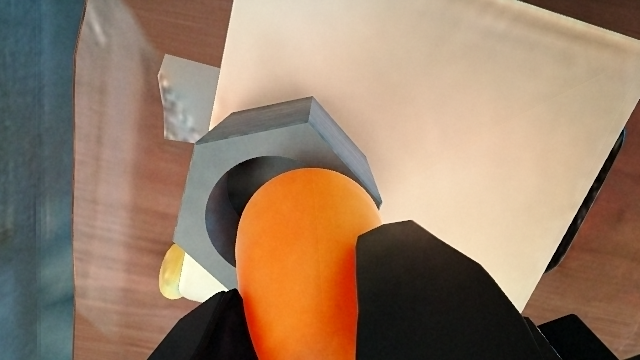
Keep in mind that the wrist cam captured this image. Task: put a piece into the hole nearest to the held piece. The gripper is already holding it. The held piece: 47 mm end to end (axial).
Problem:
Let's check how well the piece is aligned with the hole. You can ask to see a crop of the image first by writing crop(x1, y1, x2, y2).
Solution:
crop(90, 0, 450, 360)
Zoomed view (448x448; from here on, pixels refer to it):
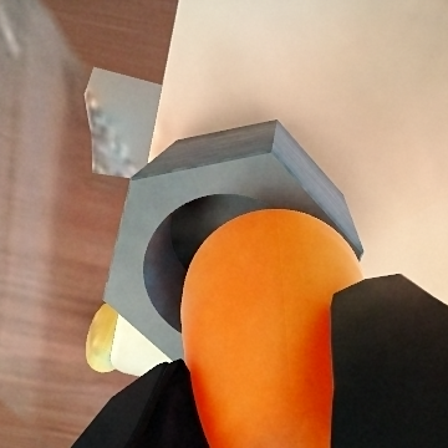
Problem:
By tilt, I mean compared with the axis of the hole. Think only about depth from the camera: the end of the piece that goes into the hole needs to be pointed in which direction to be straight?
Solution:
Away from the camera
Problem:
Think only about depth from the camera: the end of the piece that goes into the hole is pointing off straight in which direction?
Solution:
Toward the camera
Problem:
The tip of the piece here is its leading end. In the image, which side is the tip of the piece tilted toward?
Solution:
Left
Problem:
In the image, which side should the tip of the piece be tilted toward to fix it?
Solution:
Right
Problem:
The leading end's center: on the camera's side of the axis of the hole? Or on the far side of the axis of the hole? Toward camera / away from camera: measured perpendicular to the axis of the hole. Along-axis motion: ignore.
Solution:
Camera's side
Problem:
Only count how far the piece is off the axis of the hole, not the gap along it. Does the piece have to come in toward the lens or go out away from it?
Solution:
out
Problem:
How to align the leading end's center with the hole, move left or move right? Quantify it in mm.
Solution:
Left, 9.9 mm
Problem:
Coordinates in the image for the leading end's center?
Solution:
(275, 288)
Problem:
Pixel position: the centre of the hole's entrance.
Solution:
(230, 277)
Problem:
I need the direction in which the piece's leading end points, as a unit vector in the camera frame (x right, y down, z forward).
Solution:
[-0.07, -0.42, 0.91]
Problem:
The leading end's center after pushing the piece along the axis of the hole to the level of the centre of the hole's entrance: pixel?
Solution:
(276, 277)
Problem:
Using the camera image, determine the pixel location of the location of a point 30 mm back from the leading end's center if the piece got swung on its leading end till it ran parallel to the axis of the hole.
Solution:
(270, 382)
